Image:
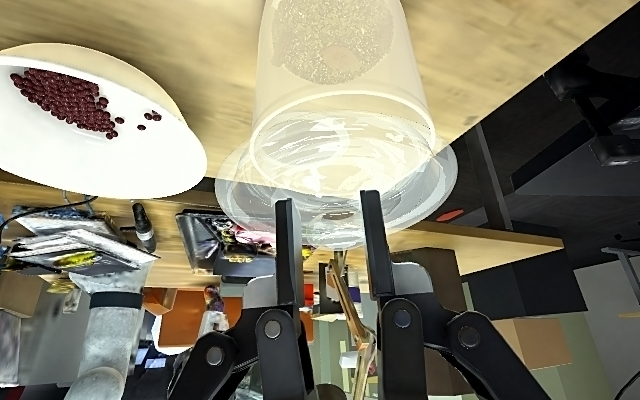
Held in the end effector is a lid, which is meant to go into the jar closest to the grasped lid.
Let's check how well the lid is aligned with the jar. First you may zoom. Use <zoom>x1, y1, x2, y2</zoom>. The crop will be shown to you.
<zoom>100, 0, 490, 390</zoom>
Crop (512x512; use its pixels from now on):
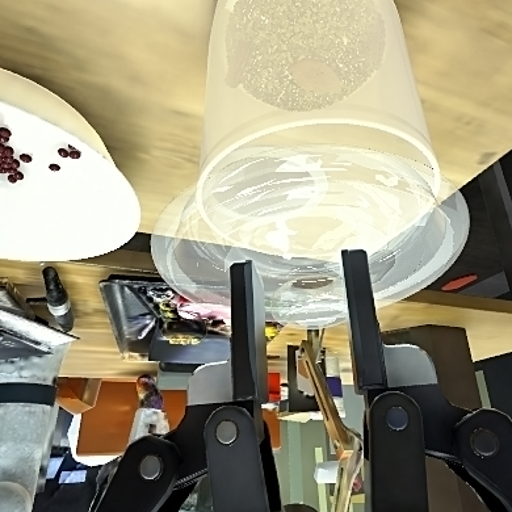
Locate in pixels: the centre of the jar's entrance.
(317, 205)
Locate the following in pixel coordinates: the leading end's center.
(306, 228)
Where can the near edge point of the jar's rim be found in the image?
(312, 124)
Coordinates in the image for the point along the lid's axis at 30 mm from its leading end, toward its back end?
(315, 317)
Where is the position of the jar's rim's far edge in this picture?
(319, 255)
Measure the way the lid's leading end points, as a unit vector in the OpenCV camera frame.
[-0.06, -0.87, 0.48]
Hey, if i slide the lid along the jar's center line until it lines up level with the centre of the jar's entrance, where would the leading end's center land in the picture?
(303, 178)
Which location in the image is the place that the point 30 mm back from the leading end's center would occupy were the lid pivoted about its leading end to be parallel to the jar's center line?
(313, 319)
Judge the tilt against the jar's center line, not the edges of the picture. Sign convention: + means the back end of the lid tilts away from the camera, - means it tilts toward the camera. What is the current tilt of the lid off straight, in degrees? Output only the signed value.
-4
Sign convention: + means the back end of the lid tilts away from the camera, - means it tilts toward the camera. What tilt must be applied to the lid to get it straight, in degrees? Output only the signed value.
+4
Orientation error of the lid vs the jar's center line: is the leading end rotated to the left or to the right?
Left
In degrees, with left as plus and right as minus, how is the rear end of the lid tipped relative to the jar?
-2°
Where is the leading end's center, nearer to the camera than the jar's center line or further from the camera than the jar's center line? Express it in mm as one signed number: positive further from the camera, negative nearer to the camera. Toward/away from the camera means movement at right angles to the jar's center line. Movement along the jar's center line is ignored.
-17.7
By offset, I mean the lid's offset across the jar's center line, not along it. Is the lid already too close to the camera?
Yes
